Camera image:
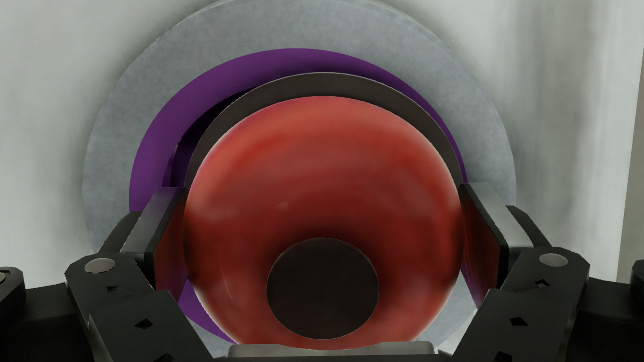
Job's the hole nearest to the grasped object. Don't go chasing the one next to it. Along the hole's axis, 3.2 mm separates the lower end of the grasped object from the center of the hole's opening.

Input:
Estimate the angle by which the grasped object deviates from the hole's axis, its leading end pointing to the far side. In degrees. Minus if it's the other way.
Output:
0
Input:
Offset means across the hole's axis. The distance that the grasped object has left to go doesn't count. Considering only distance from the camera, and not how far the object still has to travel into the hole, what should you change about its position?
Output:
Move it farther from the camera
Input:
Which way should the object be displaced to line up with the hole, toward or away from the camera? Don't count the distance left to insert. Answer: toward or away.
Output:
away
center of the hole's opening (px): (298, 212)
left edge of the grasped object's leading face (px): (185, 201)
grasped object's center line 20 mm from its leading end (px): (325, 237)
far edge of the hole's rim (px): (297, 331)
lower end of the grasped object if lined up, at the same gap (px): (298, 218)
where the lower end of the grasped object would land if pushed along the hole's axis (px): (323, 198)
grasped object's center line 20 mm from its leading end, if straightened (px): (324, 237)
